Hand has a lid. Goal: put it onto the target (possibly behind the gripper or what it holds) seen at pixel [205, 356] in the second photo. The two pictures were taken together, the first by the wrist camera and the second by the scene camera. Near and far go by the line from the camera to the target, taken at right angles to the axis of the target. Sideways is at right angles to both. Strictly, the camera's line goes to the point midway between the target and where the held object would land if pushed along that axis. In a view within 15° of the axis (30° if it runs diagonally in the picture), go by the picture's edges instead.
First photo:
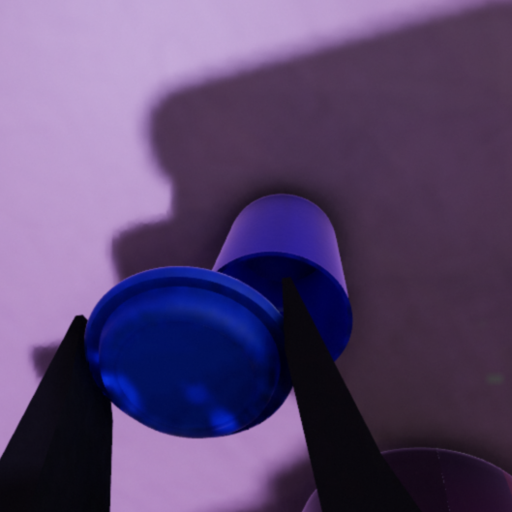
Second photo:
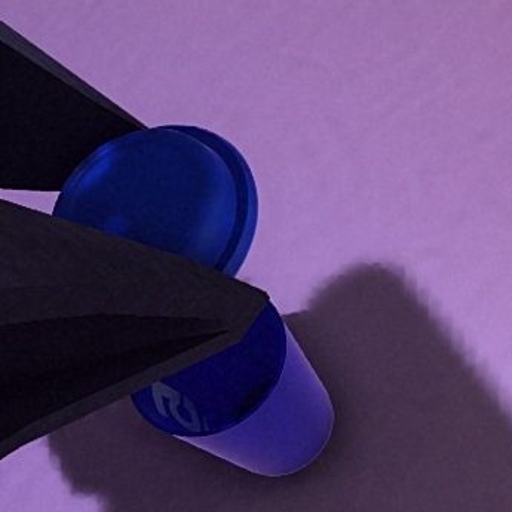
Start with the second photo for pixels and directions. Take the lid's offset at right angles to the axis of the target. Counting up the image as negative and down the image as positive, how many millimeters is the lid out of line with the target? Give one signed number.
-9.2 mm
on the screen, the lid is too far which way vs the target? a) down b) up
b
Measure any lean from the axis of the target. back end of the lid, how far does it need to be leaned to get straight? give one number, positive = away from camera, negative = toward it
-2°
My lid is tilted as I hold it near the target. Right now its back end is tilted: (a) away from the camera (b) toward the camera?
a
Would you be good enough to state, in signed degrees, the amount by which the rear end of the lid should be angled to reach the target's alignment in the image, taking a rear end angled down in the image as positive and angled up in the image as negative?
-4°
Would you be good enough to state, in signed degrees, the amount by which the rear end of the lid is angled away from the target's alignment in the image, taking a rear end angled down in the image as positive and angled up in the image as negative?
+4°
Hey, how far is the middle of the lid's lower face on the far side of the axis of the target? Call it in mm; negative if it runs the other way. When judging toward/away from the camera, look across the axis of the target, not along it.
10.9
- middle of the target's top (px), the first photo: (273, 320)
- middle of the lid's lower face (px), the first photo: (190, 352)
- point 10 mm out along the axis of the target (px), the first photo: (270, 349)
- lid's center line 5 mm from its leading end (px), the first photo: (186, 370)
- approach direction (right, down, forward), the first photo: [0.15, -0.49, 0.86]
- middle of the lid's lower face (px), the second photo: (156, 233)
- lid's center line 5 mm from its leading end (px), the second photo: (136, 215)
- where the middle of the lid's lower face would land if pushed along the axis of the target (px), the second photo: (206, 286)
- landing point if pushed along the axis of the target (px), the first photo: (203, 301)
